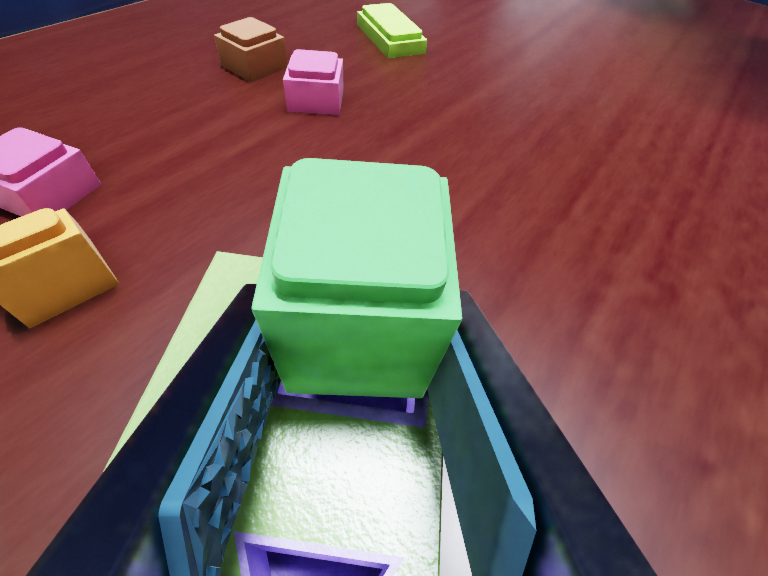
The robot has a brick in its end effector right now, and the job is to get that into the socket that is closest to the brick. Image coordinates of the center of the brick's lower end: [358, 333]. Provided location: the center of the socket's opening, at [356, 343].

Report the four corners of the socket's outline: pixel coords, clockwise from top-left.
[309, 285], [422, 301], [413, 413], [277, 393]
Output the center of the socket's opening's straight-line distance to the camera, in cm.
10.3 cm
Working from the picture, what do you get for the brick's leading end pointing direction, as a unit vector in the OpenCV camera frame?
[-0.07, 0.54, 0.84]
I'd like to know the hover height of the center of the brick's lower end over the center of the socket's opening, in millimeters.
4 mm
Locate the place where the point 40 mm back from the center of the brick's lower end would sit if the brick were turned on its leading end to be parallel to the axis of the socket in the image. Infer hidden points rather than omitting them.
[360, 215]
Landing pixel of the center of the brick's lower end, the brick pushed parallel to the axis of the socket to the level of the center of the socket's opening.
[358, 341]
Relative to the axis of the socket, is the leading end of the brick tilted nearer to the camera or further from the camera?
further
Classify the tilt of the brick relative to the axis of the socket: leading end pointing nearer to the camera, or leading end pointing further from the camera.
further
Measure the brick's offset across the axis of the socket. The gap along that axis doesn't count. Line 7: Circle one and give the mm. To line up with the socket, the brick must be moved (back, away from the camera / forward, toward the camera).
Forward, toward the camera, 1 mm
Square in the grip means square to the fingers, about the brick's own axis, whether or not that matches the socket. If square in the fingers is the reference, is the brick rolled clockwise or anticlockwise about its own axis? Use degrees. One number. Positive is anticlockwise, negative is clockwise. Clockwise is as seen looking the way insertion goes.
-2
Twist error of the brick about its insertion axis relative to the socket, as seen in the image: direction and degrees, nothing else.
counterclockwise 6°
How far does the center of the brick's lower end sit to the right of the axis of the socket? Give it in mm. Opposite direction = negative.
0
